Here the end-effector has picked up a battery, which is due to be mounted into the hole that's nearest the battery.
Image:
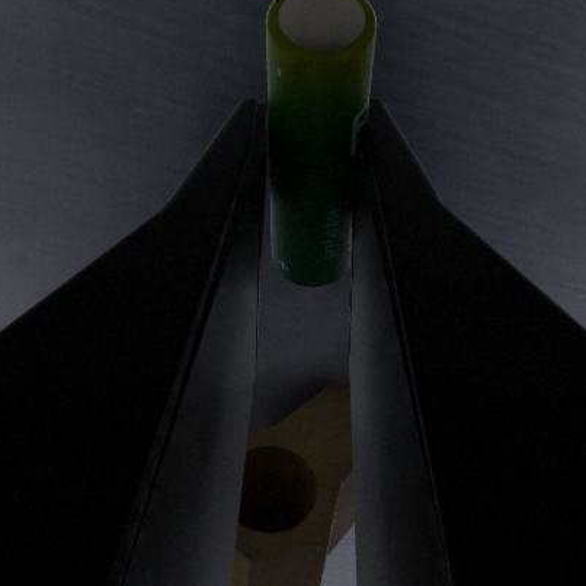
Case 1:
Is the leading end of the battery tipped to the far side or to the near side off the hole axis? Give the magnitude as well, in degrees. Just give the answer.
12° to the far side
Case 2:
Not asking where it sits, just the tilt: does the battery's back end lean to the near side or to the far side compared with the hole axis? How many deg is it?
12° to the near side
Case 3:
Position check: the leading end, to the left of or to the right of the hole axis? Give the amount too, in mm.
2 mm right
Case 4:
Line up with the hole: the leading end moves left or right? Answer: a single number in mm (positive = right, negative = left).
-2
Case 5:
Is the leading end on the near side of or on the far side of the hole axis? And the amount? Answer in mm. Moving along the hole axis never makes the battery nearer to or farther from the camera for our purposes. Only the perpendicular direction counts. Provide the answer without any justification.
7 mm to the far side
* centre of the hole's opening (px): (270, 488)
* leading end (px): (312, 257)
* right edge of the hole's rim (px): (317, 492)
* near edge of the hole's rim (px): (264, 532)
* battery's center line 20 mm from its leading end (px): (315, 167)
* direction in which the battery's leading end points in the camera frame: [-0.07, 0.57, 0.82]
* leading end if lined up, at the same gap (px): (291, 296)
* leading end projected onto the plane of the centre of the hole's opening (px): (288, 450)
